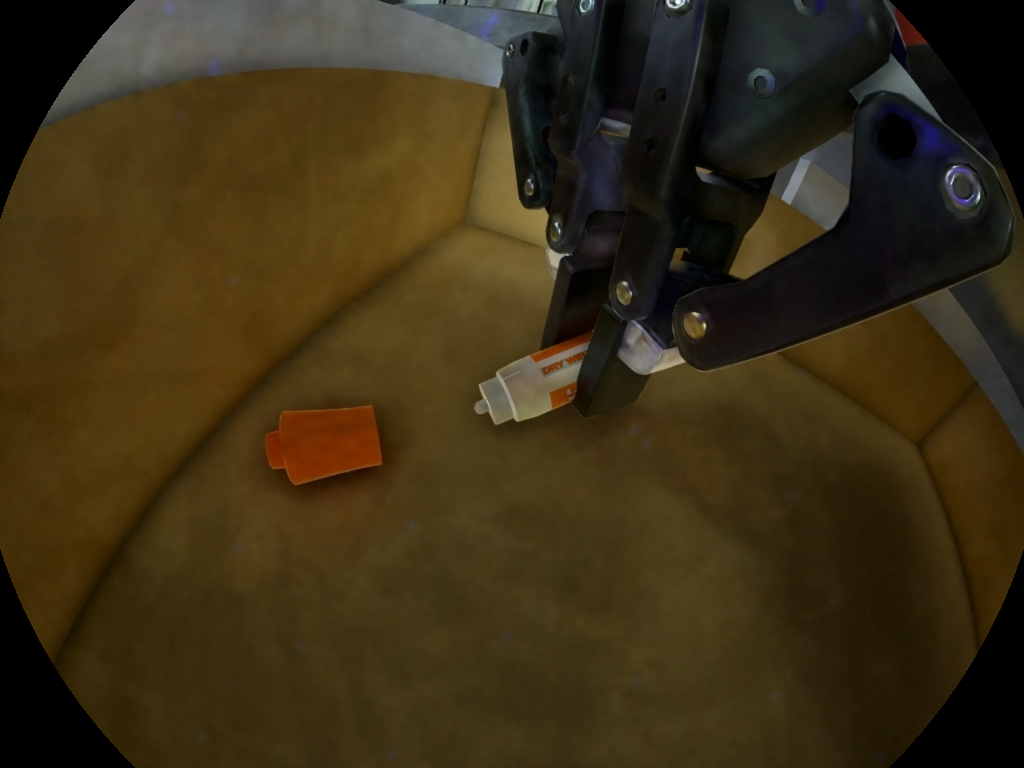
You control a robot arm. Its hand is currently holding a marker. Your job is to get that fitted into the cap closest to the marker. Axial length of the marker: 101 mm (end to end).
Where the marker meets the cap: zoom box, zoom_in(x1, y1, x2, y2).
zoom_in(280, 240, 640, 600)
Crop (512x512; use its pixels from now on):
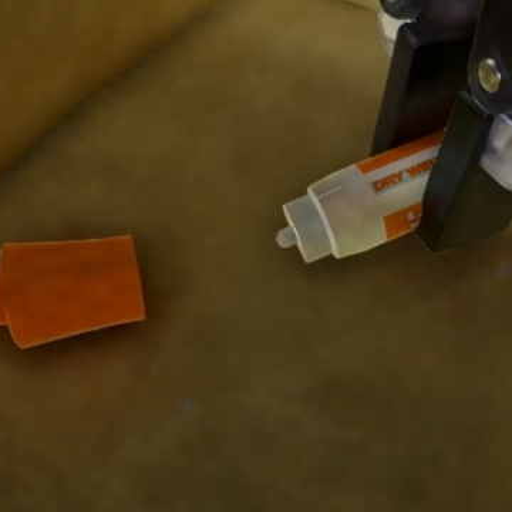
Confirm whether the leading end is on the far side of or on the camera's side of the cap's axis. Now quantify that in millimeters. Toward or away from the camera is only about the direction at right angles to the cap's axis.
Hard to tell from this view: probably between 2.0 mm to the camera's side and 14.0 mm to the far side. I'd look again from closer, or from another side.
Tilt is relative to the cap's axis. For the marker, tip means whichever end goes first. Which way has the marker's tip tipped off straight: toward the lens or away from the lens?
Away from the lens, by 17.0°.
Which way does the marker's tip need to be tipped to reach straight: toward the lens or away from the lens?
Toward the lens, by 17.0°.
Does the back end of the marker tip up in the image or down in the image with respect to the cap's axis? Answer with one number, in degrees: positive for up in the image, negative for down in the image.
12.7
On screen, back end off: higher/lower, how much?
Higher, 12.7°
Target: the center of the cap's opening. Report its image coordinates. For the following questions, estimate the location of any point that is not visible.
(136, 277)
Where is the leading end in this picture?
(276, 241)
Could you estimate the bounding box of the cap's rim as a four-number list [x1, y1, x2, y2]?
[130, 239, 144, 314]
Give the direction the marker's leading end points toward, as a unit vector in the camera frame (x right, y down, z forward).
[-0.91, 0.37, -0.16]
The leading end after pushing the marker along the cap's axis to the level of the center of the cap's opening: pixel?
(134, 264)
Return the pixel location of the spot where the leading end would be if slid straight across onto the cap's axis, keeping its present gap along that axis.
(281, 253)
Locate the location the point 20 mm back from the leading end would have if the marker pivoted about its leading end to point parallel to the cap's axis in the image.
(363, 227)
